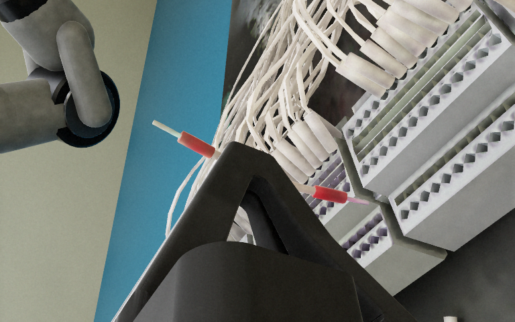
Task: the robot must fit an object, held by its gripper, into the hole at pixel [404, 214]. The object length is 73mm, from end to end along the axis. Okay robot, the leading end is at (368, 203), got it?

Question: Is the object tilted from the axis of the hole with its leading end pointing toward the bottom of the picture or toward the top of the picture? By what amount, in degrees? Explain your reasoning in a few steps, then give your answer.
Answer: Leading end at (368, 203)
50 mm back along its center line: (229, 152)
If it were straight, that would be at (233, 157)
The difference has a component of 3.7 px toward the top of the picture
At about 3.54 px/mm, that's 3.7 / 3.54 = 1.0 mm
Its rear end leans asin(1.0 / 50) = 1° that way, so its leading end points toward the bottom of the picture
So: Down, 1°
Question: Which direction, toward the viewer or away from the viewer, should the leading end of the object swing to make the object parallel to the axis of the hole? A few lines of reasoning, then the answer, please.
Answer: If it were straight, the object would be seen about 50° from end-on
It's seen about 56° from end-on
Its rear end leans 56 - 50 = 6° away from the viewer, so its leading end points toward the viewer
So: Away
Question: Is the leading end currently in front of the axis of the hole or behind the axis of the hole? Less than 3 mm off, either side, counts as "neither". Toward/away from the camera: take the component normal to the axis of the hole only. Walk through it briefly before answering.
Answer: Leading end at (368, 203), hole at (404, 214)
Gap along the axis ≈ 22.4 mm
Pushed straight in, it lands at (417, 220)
Its miss has a component of 14.0 px toward the viewer
Scale that way ≈ 2.11 px/mm
Offset = 14.0 / 2.11 = 6.6 mm
So: In front
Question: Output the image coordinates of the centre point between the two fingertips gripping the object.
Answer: (247, 154)
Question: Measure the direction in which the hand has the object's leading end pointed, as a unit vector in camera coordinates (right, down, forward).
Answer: [0.88, 0.33, 0.35]
